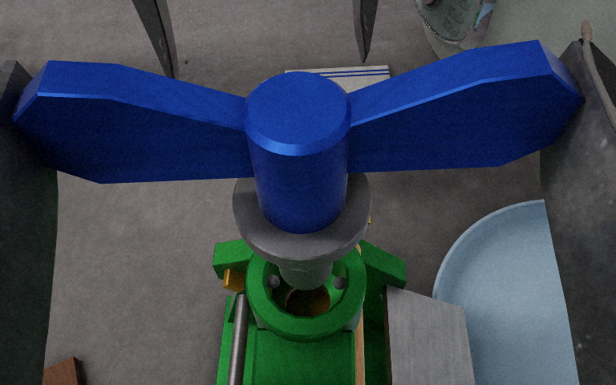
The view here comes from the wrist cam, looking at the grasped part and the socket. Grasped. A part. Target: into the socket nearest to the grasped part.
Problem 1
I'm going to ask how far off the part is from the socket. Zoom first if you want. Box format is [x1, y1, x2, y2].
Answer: [180, 100, 440, 360]
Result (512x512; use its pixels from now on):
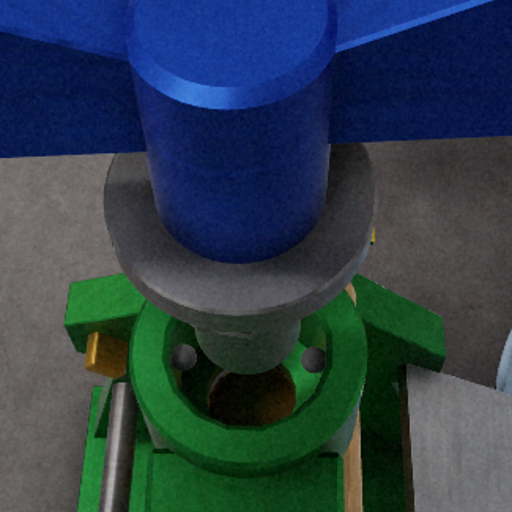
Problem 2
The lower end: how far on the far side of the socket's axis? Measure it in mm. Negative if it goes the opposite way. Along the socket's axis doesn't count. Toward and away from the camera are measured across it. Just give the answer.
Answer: -2
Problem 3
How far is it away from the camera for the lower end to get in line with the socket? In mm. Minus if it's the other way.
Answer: 2
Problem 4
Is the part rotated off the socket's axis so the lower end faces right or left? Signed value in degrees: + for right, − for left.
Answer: 0
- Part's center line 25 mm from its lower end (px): (242, 218)
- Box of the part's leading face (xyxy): [196, 282, 300, 379]
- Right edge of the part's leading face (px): (300, 325)
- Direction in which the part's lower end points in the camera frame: [0.02, 0.54, 0.84]
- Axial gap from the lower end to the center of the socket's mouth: 10 mm
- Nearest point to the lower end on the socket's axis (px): (245, 313)
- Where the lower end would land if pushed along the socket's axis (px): (250, 361)
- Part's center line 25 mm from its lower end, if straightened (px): (241, 218)
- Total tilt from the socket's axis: 0°
